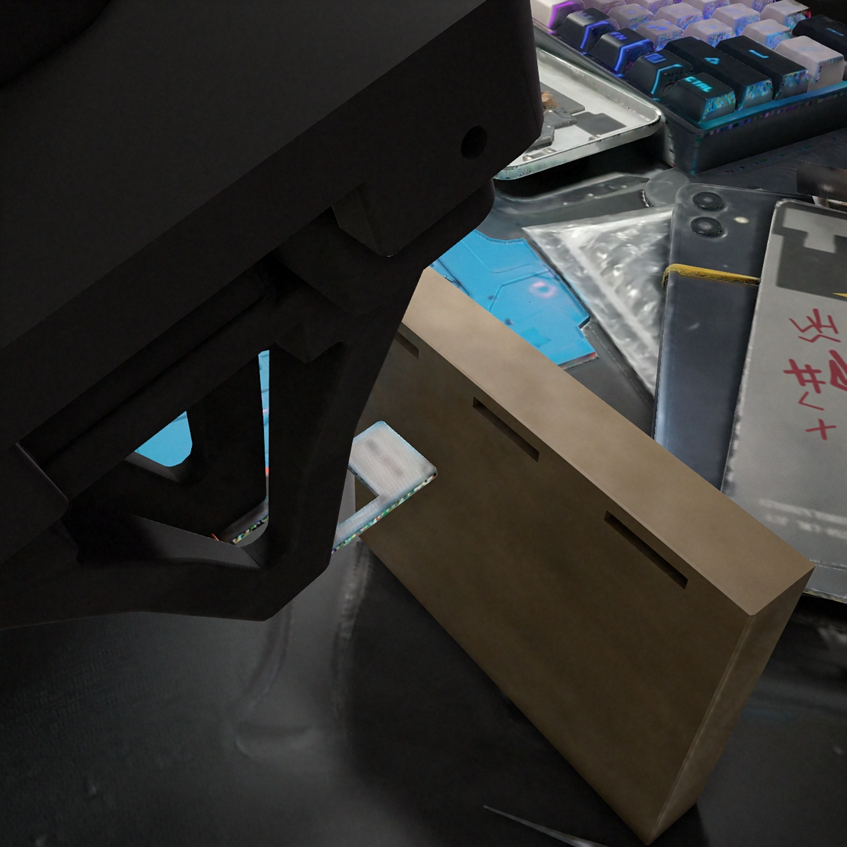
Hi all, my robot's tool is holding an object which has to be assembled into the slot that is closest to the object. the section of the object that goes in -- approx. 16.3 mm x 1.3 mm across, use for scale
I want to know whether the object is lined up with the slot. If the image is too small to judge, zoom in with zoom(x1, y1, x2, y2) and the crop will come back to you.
zoom(310, 250, 600, 540)
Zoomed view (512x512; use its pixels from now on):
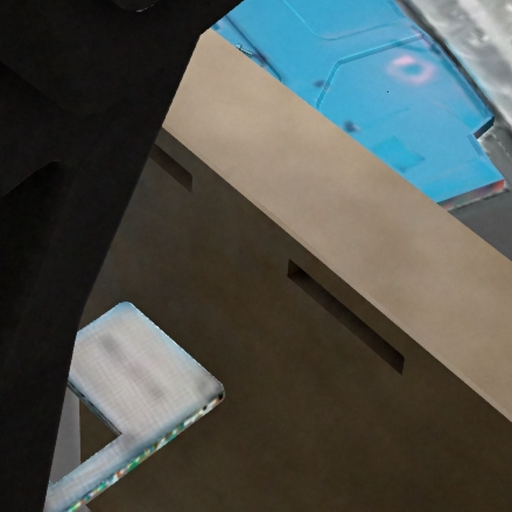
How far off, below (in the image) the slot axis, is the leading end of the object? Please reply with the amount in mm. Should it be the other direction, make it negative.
-5.5
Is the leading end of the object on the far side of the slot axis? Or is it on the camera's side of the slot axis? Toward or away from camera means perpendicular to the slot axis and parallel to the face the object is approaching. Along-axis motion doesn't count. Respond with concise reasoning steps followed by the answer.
Leading end at [178, 345], slot at [344, 315]
Gap along the axis ≈ 16.5 mm
Pushed straight in, it lands at [304, 276]
Its miss has a component of 15.4 px away from the camera
Scale that way ≈ 5.02 px/mm
Offset = 15.4 / 5.02 = 3.1 mm
Final answer: far side
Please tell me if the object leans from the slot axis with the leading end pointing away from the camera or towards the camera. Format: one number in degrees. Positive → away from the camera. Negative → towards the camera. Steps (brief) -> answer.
If it were straight, the object would be seen about 64° from end-on
It's seen about 72° from end-on
Its back end leans 72 - 64 = 8° away from the camera, so its leading end points towards the camera
Final answer: -8
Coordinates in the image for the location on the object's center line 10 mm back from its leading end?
[97, 400]
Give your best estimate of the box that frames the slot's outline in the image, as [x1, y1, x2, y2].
[287, 257, 404, 375]
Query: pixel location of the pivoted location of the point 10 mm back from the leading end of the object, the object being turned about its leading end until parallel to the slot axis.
[96, 389]
